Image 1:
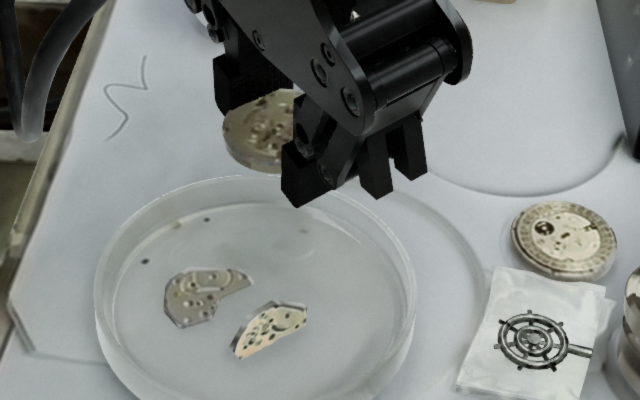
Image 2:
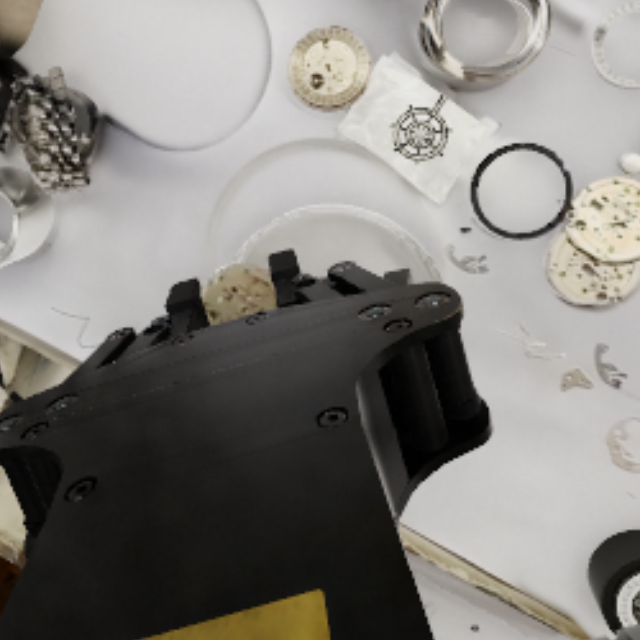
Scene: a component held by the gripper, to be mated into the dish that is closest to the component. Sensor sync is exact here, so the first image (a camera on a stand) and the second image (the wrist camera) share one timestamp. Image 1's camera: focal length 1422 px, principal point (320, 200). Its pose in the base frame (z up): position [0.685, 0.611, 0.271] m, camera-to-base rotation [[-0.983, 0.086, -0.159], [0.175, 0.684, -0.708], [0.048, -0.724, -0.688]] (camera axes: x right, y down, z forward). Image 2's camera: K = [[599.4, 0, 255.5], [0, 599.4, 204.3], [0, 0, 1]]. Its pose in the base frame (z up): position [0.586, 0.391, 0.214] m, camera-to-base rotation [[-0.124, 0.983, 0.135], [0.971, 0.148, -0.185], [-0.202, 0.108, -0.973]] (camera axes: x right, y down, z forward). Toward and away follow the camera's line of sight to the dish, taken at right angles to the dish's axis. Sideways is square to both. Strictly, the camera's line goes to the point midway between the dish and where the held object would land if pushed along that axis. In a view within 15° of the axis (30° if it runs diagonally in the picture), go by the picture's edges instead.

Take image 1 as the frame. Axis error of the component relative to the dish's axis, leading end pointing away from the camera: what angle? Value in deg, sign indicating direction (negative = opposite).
3
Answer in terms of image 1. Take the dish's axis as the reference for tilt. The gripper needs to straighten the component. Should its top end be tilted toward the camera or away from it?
away
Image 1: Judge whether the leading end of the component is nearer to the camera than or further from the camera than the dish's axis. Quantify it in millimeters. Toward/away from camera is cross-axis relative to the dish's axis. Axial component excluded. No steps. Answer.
24.9 mm further
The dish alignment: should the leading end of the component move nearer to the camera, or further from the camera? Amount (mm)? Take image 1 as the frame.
24.9 mm nearer
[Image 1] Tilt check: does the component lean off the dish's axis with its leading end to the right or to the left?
Right
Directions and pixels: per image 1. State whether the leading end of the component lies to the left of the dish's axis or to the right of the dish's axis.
Right
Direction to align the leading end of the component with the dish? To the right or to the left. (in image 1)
Left
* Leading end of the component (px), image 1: (279, 134)
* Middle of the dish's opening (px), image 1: (256, 282)
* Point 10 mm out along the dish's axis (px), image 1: (257, 252)
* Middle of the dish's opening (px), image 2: (329, 324)
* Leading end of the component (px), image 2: (244, 306)
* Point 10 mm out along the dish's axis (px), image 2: (327, 333)
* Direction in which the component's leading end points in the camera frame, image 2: [0.18, -0.18, 0.97]
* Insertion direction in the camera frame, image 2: [0.20, -0.11, 0.97]
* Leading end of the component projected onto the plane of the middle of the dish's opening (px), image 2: (261, 286)
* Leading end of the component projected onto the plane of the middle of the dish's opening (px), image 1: (276, 209)
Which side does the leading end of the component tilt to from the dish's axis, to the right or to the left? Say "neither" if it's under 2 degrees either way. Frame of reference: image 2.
Left
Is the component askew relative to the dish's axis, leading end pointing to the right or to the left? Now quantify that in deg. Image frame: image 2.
3 degrees left
